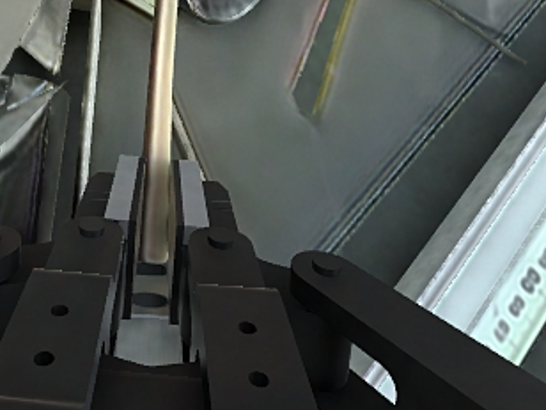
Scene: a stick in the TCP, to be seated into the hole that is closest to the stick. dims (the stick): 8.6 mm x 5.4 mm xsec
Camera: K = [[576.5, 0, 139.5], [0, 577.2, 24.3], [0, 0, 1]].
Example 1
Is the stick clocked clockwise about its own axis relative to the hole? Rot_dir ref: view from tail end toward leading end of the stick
Yes

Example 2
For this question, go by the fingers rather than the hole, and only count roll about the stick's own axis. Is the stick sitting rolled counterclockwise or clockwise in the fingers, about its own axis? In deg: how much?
Clockwise, 7°

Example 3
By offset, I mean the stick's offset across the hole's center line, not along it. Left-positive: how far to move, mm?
1.7 mm

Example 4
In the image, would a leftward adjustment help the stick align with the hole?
Yes

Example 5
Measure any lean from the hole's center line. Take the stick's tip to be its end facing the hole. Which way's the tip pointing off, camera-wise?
Toward the camera.

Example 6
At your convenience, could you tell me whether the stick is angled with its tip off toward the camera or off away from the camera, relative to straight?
Toward
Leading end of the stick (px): (150,261)
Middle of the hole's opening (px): (143,269)
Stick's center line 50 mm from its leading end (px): (163,69)
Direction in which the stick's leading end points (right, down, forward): [-0.07, 0.98, -0.17]
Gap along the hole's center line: 2.7 mm
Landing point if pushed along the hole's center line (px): (150,272)
